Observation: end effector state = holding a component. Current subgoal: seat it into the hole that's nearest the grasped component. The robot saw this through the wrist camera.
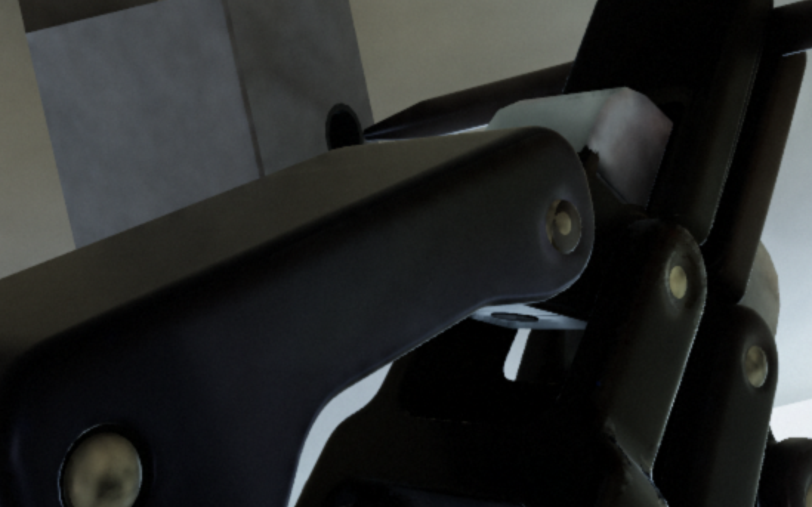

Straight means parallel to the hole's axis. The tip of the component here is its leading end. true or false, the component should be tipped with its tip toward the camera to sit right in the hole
true
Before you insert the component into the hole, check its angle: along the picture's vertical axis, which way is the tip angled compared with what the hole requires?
Down
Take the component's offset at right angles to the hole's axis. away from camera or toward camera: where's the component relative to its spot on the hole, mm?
away from camera, 4 mm
